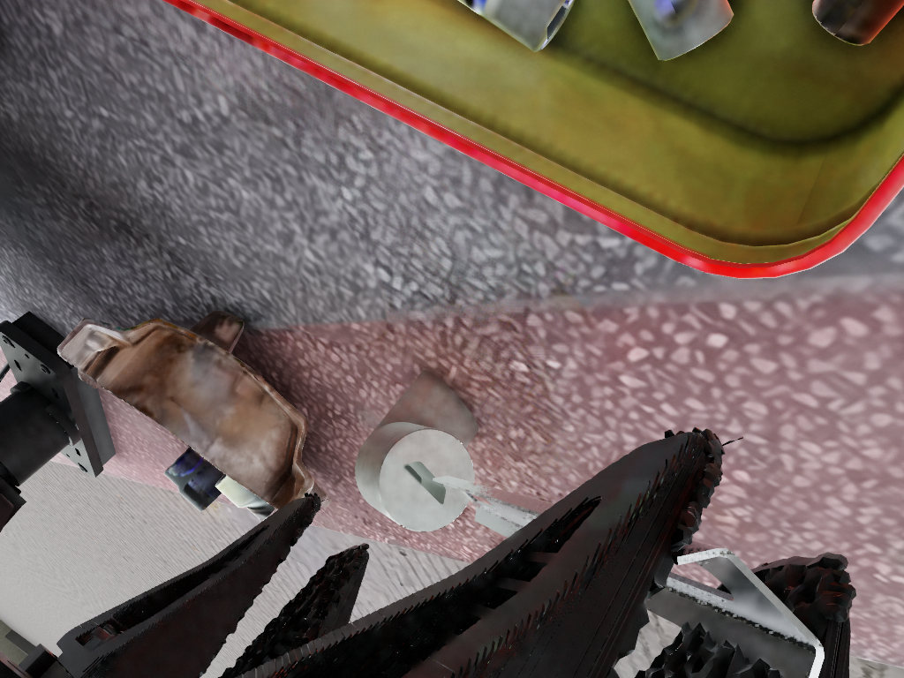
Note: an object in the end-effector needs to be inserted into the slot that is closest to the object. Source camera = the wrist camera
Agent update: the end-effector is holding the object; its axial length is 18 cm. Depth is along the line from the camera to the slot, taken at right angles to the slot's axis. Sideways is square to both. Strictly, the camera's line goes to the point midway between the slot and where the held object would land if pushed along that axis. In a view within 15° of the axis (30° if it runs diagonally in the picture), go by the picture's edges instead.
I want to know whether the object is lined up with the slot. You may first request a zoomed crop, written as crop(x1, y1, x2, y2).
crop(380, 380, 630, 630)
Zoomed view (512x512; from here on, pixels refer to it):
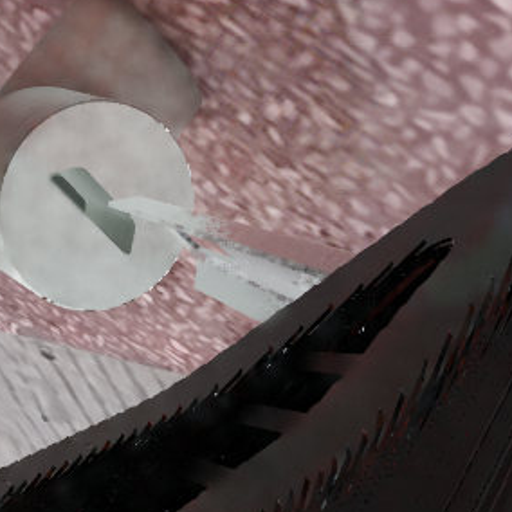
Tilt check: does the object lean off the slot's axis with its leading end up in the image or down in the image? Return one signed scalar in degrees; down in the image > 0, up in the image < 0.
1
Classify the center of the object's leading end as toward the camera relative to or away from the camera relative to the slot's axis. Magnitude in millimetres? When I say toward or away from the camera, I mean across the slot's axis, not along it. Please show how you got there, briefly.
Leading end at (161, 236), slot at (98, 205)
Gap along the axis ≈ 26.2 mm
Pushed straight in, it lands at (109, 213)
Its miss has a component of 12.9 px away from the camera
Scale that way ≈ 4.93 px/mm
Offset = 12.9 / 4.93 = 2.6 mm
Answer: away, 2.6 mm
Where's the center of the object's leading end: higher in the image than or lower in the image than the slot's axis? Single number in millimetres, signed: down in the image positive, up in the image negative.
0.6
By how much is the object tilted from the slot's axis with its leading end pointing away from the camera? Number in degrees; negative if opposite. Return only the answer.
13
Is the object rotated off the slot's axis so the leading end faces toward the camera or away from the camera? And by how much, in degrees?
away, 13 degrees
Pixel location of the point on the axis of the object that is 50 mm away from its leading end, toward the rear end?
(226, 261)
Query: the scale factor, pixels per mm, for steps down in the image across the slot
5.4
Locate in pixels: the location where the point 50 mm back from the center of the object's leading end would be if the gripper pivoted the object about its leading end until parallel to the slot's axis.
(296, 295)
